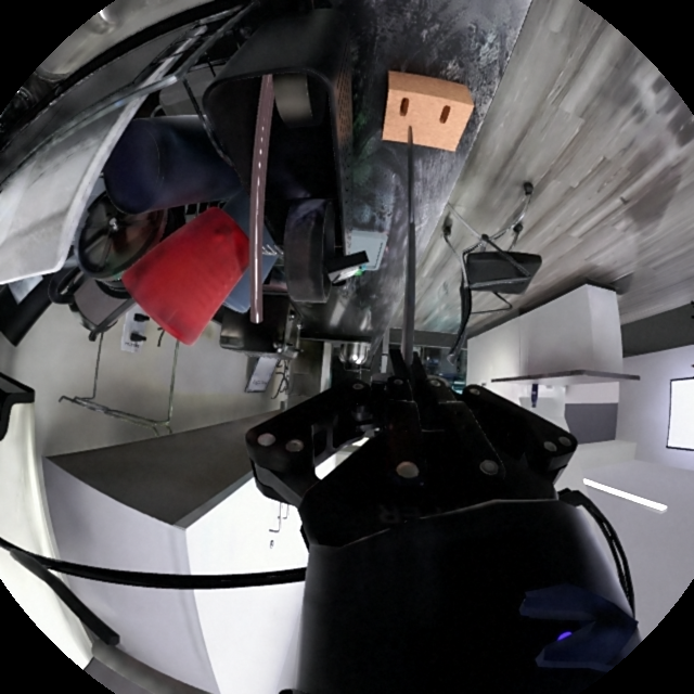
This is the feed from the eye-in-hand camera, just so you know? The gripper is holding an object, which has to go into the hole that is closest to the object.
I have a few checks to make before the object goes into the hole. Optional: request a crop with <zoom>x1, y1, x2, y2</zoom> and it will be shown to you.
<zoom>350, 80, 460, 190</zoom>
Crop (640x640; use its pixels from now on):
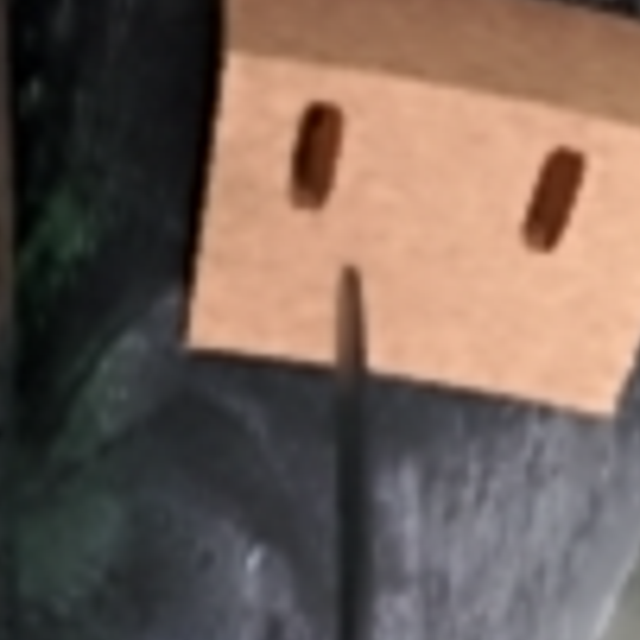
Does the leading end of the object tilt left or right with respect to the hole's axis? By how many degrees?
0°
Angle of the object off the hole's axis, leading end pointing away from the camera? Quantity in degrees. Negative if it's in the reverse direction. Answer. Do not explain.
0
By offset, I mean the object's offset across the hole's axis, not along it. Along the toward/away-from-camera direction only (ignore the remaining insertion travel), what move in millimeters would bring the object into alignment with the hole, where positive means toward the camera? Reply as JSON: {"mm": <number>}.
{"mm": 3}
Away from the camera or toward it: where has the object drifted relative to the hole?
Away from it
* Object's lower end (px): (345, 278)
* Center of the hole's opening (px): (315, 158)
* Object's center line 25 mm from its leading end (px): (350, 386)
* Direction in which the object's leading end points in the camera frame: [0.09, -0.99, 0.13]
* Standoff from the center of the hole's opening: 29 mm
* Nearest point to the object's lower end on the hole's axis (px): (321, 264)
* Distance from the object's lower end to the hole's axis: 4 mm
